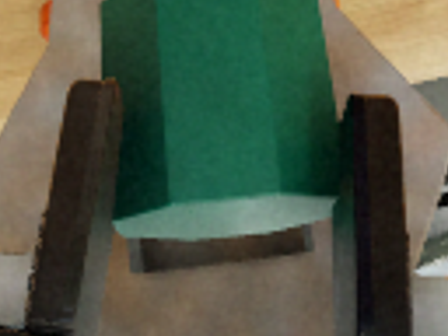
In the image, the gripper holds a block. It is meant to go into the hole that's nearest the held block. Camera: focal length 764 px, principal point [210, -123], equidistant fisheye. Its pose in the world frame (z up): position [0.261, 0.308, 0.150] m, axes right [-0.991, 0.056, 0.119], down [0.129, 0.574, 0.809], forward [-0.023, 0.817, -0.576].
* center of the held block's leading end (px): [222, 139]
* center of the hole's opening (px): [210, 176]
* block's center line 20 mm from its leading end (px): [217, 108]
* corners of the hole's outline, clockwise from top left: [115, 102], [285, 80], [314, 250], [130, 274]
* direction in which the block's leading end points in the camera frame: [0.06, 0.57, 0.82]
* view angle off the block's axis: 15°

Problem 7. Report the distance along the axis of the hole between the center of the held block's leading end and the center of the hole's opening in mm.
Can't tell exactly when looking along the axis: about 15 to 33 mm. A look from the side would help.
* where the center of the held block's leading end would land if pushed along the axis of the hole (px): [227, 172]

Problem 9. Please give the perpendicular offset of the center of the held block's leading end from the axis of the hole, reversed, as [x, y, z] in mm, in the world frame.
[3.9, 0.0, 0.3]

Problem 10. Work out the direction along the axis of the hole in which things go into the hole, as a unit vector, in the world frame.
[0.00, 1.00, 0.00]

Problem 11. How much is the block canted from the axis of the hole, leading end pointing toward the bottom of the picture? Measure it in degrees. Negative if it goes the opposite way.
0

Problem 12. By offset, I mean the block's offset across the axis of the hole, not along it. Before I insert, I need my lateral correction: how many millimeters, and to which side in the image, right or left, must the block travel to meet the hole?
3.9 mm, left

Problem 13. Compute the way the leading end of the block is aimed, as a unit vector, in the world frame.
[0.00, 1.00, -0.01]

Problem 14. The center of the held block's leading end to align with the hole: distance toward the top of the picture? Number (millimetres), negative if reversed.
-0.8

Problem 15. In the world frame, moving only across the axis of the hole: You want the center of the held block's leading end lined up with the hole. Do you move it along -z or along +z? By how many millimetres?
0.3 mm +z

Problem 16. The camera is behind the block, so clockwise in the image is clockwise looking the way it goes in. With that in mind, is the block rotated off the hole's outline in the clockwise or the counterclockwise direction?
It's rotated off in the clockwise direction.

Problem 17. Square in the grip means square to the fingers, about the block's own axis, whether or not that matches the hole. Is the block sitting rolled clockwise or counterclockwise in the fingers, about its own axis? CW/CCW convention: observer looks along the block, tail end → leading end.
counterclockwise
